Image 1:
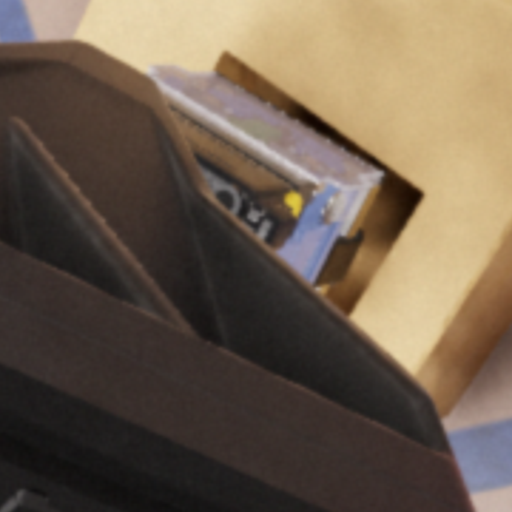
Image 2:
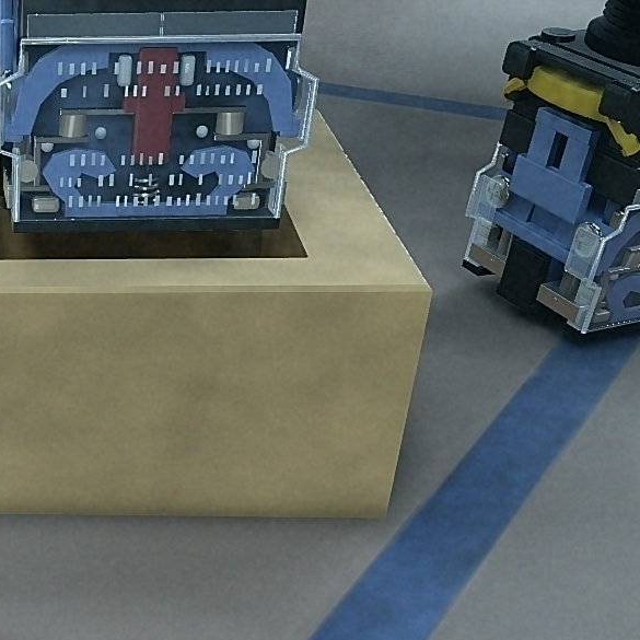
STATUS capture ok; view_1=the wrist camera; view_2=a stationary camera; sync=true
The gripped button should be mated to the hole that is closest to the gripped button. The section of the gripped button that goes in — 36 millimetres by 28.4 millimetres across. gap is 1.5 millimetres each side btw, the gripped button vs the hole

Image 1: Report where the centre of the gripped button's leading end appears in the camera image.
(261, 199)
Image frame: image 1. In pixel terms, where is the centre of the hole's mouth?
(271, 201)
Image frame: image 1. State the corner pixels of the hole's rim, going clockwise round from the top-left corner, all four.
(224, 48), (425, 193), (321, 361), (140, 207)
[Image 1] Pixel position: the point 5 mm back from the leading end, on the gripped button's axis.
(245, 202)
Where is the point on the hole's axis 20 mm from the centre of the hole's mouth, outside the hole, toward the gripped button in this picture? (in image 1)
(199, 214)
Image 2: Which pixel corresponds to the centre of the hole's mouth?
(134, 212)
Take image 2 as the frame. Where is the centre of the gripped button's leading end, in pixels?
(129, 197)
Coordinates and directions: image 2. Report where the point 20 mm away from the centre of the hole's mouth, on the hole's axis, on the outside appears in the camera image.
(142, 50)
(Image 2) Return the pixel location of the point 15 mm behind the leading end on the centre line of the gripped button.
(137, 75)
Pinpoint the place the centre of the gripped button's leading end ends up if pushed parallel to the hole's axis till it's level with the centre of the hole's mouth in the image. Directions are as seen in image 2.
(128, 212)
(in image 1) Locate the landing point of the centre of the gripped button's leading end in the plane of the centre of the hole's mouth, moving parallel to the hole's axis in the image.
(267, 198)
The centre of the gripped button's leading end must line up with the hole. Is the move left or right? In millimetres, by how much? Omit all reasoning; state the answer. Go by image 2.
0.7 mm right
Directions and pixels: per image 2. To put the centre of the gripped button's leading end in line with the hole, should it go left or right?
right
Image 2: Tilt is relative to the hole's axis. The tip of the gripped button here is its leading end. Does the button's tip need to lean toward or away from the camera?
It needs to lean away from the camera.
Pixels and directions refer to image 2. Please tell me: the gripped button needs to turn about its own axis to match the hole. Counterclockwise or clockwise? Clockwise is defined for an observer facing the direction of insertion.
clockwise
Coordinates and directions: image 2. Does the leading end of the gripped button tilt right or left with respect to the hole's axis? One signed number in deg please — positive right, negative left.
-1.0
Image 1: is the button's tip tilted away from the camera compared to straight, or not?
yes
